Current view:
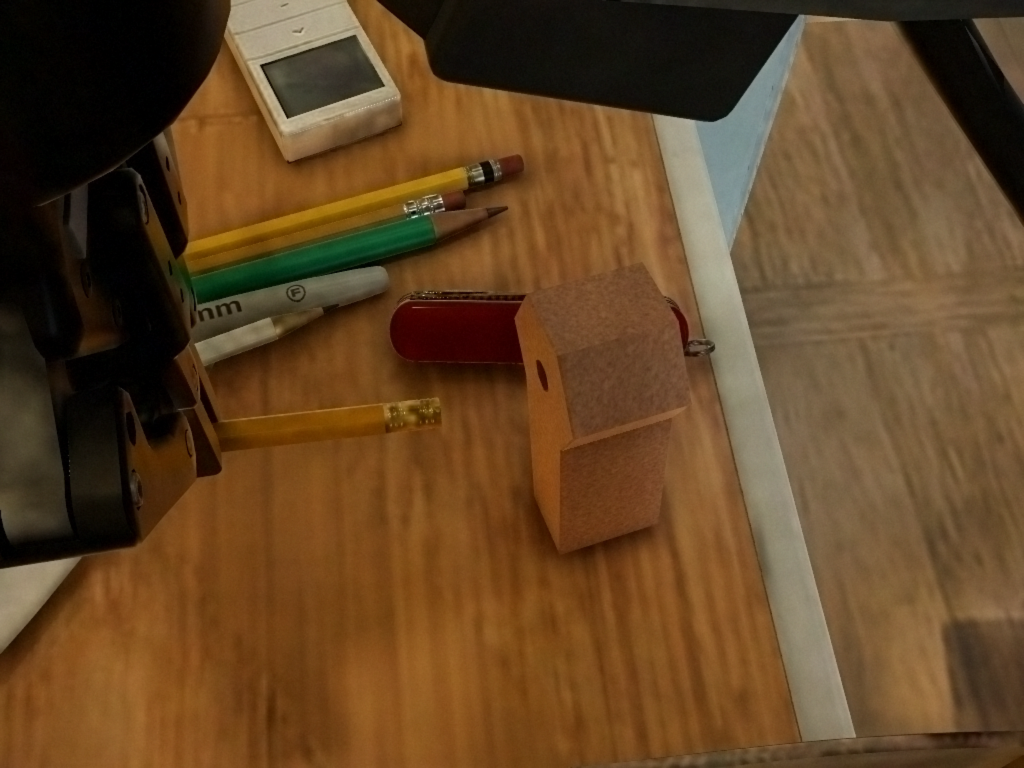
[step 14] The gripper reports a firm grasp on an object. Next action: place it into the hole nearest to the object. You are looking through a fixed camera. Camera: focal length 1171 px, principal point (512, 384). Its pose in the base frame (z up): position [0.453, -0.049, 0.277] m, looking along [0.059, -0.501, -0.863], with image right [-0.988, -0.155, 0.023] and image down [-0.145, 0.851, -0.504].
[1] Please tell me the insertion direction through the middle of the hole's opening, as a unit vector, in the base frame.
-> [-0.88, -0.47, 0.00]

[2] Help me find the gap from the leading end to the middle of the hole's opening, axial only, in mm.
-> 25.8

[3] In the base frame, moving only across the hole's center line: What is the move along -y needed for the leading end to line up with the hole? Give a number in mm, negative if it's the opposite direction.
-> -0.5

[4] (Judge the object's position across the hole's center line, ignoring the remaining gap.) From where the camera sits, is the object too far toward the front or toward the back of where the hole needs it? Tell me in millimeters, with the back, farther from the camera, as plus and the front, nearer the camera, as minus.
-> +4.1 mm

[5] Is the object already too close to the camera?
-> No

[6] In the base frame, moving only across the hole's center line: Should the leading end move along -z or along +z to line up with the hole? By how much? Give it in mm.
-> 4.4 mm +z

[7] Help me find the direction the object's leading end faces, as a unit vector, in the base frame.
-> [-0.95, -0.31, -0.04]

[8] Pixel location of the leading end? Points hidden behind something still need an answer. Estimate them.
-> (439, 412)

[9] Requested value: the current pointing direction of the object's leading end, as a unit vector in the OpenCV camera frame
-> [0.99, -0.11, 0.13]

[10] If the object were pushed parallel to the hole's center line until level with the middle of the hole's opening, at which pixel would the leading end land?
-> (540, 383)

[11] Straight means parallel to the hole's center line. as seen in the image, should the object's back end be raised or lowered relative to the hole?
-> it should be lowered.

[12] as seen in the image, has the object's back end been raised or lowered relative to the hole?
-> it's been raised.

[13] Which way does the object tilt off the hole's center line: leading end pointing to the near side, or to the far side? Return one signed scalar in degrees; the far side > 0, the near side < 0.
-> -3

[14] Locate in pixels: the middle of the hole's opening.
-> (542, 375)
